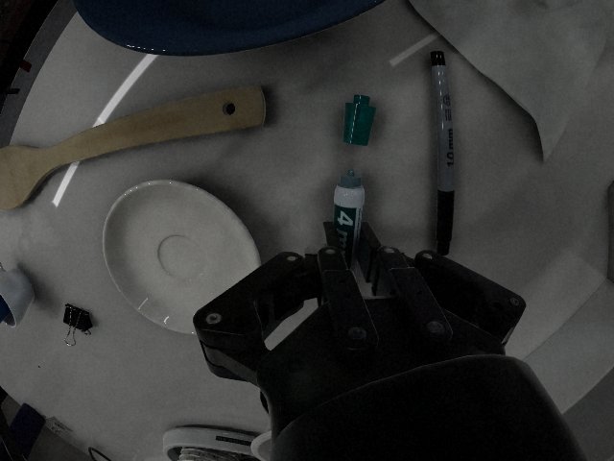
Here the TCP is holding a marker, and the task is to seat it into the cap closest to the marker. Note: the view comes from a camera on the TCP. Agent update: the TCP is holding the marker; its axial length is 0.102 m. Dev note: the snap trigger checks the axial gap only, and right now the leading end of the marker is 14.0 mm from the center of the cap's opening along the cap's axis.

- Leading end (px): (351, 169)
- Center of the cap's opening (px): (355, 143)
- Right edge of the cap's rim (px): (366, 145)
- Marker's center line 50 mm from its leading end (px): (345, 248)
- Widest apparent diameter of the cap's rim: 23 px
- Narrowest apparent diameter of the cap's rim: 2 px
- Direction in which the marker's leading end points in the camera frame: [0.02, -0.91, -0.42]
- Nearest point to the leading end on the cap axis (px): (351, 167)
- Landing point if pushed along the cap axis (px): (355, 144)
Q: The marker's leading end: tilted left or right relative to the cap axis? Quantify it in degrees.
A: Left, 5°
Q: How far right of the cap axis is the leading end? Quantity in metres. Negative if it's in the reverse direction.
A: 0.0001
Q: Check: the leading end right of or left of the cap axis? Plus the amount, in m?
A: Right, 0.0001 m
